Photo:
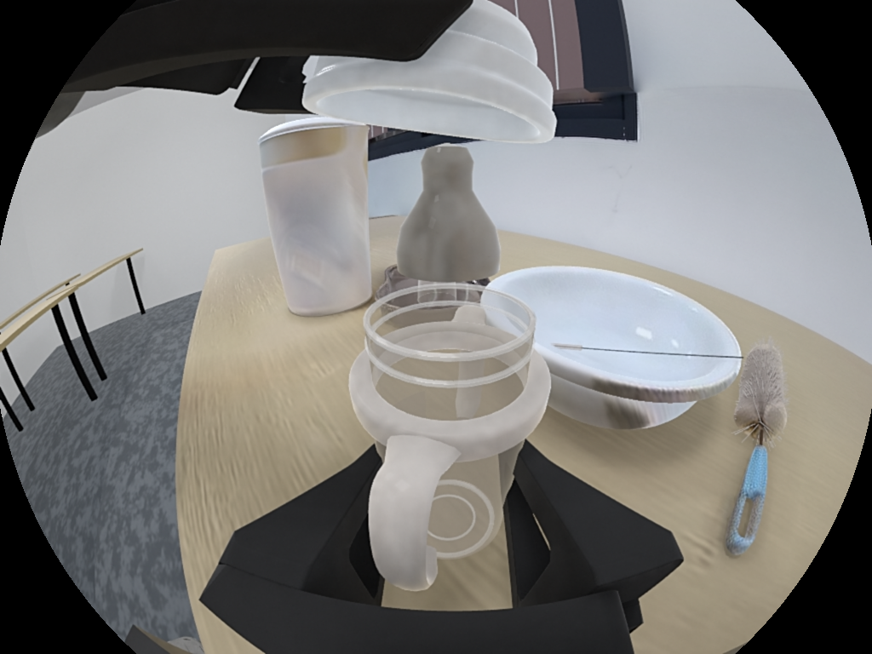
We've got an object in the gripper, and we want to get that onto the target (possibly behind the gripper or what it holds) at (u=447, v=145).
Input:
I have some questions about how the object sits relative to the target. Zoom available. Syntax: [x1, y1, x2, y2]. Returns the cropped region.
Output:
[200, 0, 630, 430]
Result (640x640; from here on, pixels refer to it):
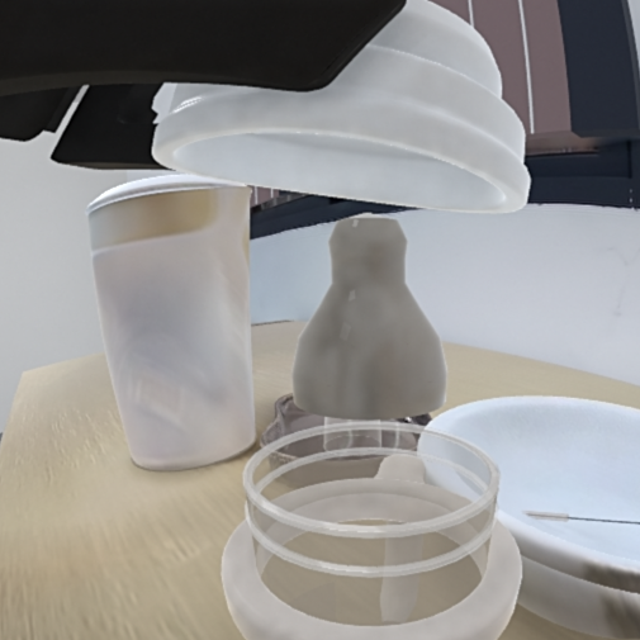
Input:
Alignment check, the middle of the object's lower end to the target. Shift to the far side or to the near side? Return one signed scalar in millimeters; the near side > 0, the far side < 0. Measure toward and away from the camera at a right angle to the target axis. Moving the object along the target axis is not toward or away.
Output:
-6
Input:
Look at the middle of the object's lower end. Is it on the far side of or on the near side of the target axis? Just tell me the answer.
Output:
Near side
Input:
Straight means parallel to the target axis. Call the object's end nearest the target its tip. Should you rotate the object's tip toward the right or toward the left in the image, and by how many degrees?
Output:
Toward the right, 10°
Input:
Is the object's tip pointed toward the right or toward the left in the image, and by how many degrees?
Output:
Toward the left, 10°
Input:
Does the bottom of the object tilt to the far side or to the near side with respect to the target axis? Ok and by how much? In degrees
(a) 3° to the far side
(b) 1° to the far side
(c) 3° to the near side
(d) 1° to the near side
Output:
a
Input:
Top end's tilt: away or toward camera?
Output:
toward
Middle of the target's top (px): (367, 217)
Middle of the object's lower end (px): (339, 177)
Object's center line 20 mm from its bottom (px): (360, 56)
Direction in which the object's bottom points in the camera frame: [-0.15, 0.86, 0.48]
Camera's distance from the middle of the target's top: 7.3 cm
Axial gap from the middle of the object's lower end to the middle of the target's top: 5 mm
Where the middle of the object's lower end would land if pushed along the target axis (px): (340, 212)
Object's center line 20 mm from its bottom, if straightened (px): (336, 58)
